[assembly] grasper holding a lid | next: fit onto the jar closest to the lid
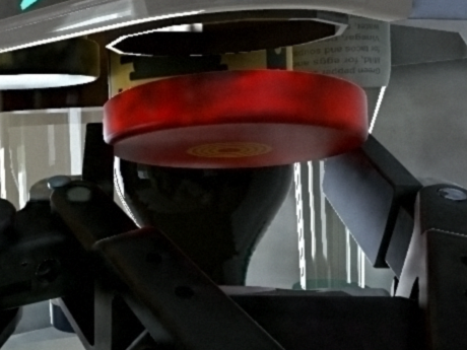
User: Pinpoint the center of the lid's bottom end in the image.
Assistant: (227, 108)
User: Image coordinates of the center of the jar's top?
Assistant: (221, 42)
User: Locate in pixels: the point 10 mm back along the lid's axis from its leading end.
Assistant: (229, 146)
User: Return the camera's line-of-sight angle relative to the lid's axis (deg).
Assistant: 75.7
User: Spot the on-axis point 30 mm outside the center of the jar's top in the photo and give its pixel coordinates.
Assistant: (226, 162)
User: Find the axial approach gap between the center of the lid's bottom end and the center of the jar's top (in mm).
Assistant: 16.4
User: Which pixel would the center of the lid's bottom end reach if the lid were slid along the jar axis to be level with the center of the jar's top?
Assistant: (225, 44)
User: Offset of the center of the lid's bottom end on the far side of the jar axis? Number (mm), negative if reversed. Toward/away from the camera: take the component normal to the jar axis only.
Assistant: +4.8
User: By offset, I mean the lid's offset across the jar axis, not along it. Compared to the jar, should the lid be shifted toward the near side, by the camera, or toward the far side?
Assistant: Toward the near side, 4.8 mm.
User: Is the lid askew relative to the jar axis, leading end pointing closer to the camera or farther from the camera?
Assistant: Farther
